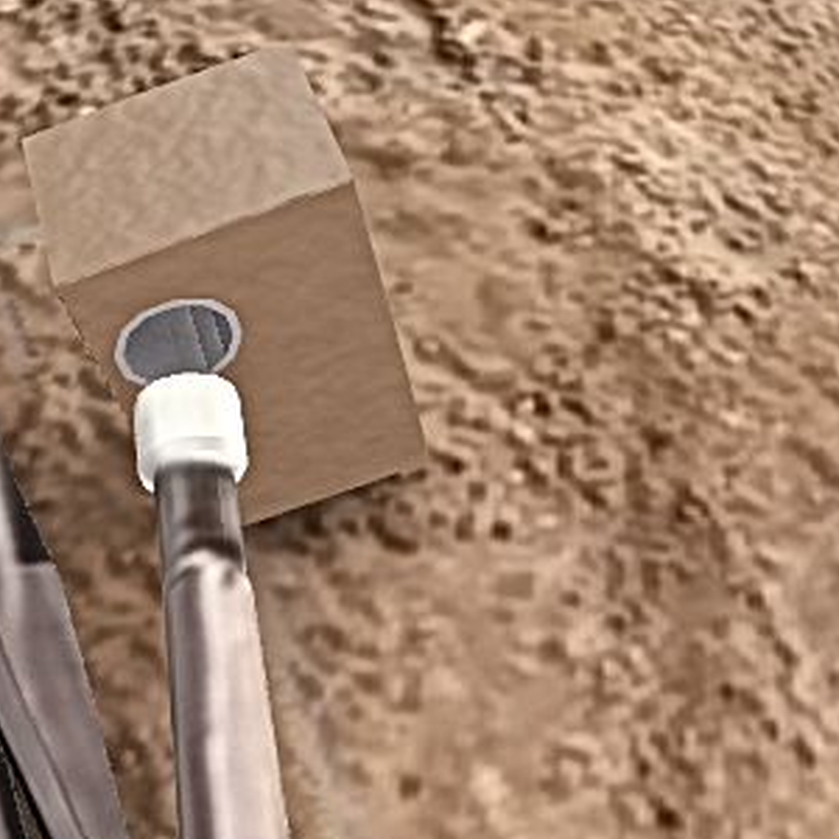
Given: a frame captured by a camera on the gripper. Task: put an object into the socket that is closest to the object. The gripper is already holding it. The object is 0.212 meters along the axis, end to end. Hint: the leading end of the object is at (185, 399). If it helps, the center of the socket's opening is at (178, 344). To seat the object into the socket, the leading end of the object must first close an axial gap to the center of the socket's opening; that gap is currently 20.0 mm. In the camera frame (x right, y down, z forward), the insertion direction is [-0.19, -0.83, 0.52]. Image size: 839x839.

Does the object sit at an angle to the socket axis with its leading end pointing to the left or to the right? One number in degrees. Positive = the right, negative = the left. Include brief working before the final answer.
Leading end at (185, 399)
50 mm back along its center line: (209, 627)
If it were straight, that would be at (245, 614)
The difference has a component of 38.0 px to the left
At about 5.82 px/mm, that's 38.0 / 5.82 = 6.5 mm
Its rear end leans asin(6.5 / 50) = 7° that way, so its leading end points to the right
Final answer: +7

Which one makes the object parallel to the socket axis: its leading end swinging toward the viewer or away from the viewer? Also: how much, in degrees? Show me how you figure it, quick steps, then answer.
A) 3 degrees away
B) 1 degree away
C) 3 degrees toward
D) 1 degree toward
If it were straight, the object would be seen about 49° from end-on
It's seen about 52° from end-on
Its rear end leans 52 - 49 = 3° away from the viewer, so its leading end points toward the viewer
Final answer: A

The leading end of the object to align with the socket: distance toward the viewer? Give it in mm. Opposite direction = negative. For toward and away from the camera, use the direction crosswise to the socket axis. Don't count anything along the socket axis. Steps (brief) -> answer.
Leading end at (185, 399), socket at (178, 344)
Gap along the axis ≈ 20.0 mm
Pushed straight in, it lands at (164, 326)
Its miss has a component of 21.5 px toward the viewer
Scale that way ≈ 3.39 px/mm
Offset = 21.5 / 3.39 = 6.3 mm
Final answer: -6.3

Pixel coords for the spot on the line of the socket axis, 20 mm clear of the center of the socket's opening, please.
(199, 417)

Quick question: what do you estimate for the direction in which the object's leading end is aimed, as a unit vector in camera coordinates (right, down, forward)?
[-0.07, -0.88, 0.48]

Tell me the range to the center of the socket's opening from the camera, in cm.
30.2 cm
